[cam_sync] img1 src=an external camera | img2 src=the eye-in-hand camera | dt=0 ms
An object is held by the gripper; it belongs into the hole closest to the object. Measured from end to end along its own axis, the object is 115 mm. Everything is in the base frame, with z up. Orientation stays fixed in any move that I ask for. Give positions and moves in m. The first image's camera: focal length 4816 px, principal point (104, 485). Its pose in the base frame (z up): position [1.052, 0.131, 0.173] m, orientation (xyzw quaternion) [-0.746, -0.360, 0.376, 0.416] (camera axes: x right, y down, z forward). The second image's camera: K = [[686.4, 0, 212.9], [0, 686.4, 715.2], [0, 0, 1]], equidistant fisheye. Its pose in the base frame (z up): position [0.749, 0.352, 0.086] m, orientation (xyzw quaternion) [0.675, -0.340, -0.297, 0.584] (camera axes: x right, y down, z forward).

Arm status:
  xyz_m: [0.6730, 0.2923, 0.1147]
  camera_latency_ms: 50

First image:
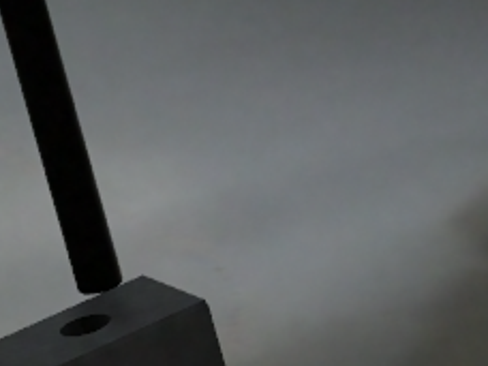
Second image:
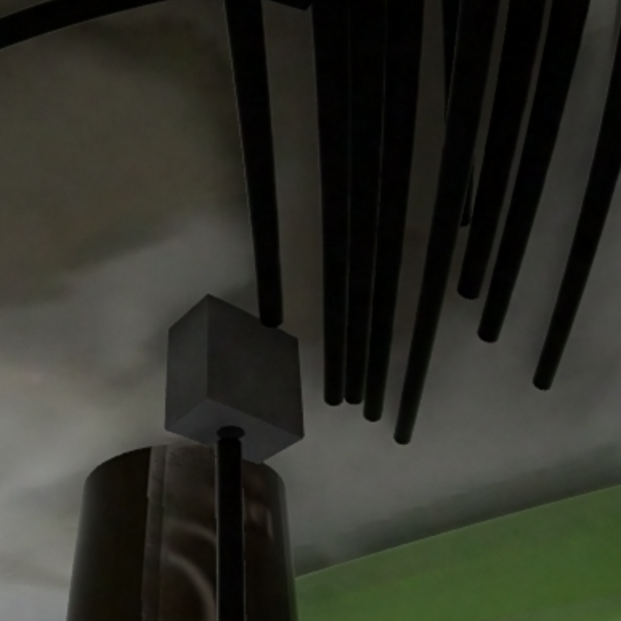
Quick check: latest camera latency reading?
50 ms
